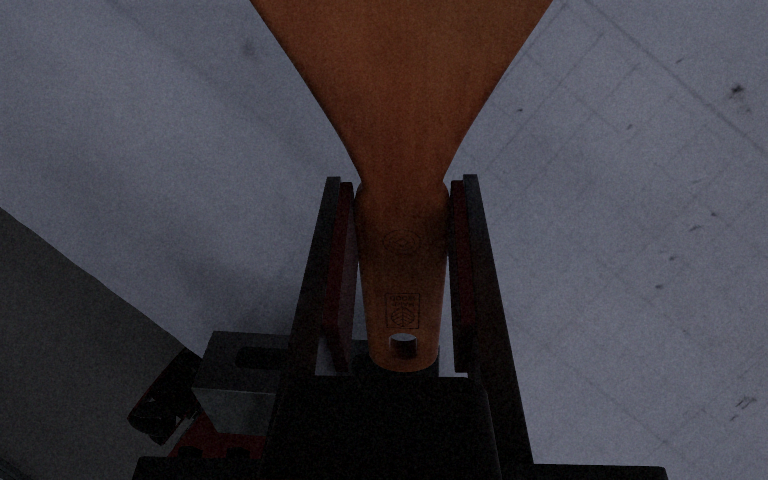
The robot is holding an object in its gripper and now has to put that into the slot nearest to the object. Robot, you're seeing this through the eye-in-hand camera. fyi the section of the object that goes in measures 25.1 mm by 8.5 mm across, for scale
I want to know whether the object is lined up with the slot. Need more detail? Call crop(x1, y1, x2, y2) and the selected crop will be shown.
crop(260, 170, 560, 470)
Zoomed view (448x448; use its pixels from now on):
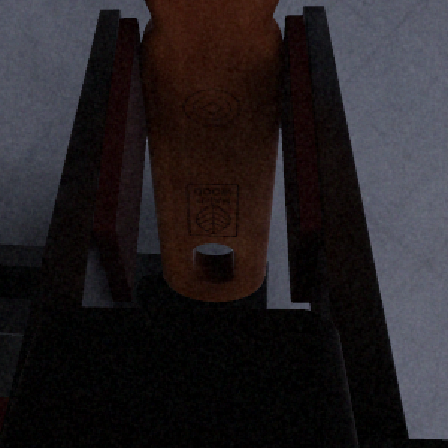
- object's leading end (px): [214, 290]

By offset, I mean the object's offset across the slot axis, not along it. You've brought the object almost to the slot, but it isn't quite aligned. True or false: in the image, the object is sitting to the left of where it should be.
False
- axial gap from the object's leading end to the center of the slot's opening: 2 mm

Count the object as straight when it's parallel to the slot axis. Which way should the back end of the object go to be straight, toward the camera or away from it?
Away from the camera, by 4°.

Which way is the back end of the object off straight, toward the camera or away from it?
Toward the camera, by 4°.
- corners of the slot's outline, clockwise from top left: [139, 274], [239, 280], [237, 313], [134, 306]
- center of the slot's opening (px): [187, 293]
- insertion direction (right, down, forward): [0.03, 0.69, 0.72]
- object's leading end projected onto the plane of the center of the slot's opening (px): [214, 293]
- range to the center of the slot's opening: 20.6 cm

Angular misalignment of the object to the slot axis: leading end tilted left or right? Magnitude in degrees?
0°
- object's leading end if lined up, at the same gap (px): [187, 290]

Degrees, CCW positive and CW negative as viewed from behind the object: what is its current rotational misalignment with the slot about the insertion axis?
3°
